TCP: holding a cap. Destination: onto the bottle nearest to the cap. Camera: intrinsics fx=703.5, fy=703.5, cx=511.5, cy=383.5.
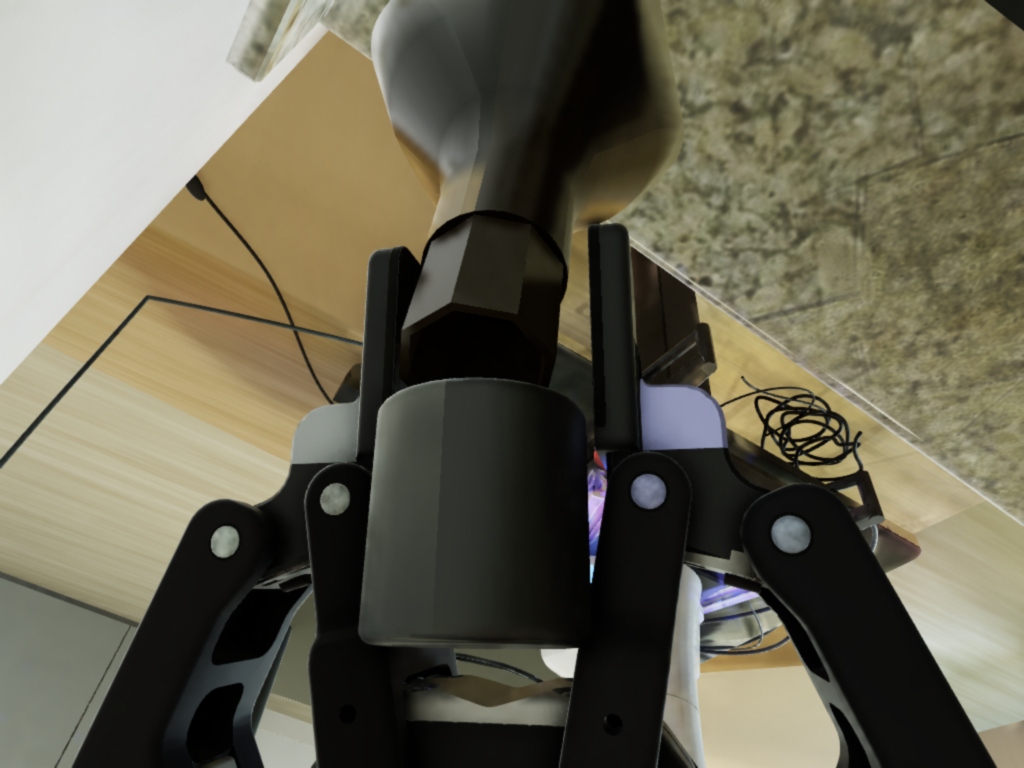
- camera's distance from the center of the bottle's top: 11.0 cm
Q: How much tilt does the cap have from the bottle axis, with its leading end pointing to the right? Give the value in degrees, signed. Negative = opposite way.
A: -8
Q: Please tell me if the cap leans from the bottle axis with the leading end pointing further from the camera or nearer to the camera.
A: nearer
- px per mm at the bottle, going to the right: 6.4
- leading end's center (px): (482, 412)
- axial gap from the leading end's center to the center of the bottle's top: 0.0076 m
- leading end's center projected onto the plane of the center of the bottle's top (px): (488, 379)
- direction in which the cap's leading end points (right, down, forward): [0.01, -0.93, 0.37]
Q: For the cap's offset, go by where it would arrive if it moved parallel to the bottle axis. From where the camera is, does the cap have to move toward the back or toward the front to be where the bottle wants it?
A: front
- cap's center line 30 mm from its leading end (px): (475, 622)
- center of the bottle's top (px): (474, 367)
